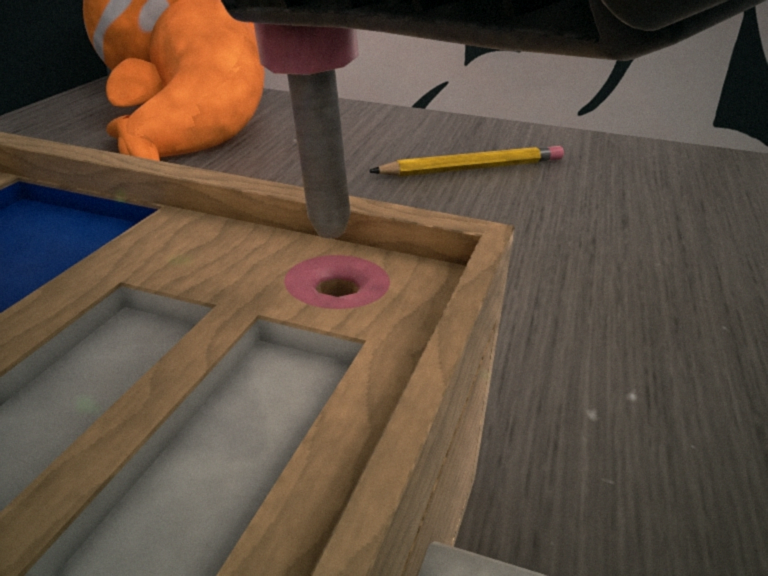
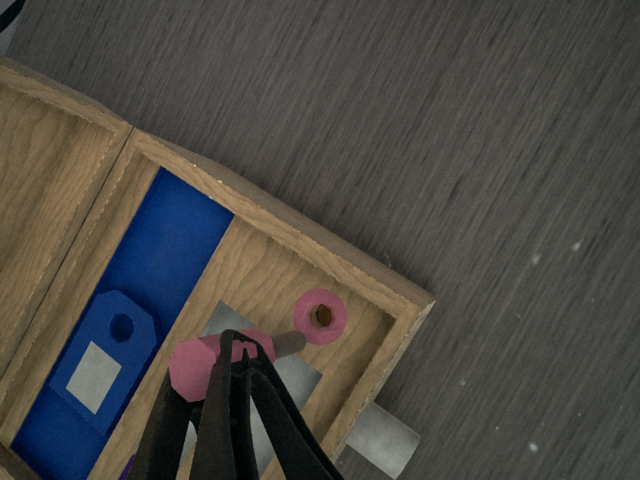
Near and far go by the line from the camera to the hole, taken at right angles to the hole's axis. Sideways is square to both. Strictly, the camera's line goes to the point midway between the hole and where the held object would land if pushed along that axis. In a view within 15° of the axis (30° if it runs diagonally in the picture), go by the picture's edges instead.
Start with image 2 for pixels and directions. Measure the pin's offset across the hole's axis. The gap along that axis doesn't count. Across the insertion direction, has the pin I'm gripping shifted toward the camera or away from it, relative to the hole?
It has shifted away from the camera.

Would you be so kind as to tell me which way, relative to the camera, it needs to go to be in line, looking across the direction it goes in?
Toward the camera

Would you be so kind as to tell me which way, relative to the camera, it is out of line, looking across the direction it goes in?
Away from the camera

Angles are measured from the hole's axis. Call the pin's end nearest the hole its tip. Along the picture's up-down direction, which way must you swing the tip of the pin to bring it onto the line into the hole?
Upward

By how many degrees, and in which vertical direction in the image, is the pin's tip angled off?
3° down

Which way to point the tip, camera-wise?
Away from the camera.

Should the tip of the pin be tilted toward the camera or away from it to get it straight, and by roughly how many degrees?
Away from the camera, 6°

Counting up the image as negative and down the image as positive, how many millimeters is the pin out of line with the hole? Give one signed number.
+6 mm

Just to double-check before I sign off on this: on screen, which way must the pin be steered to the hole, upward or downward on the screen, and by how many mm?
Upward, 6 mm
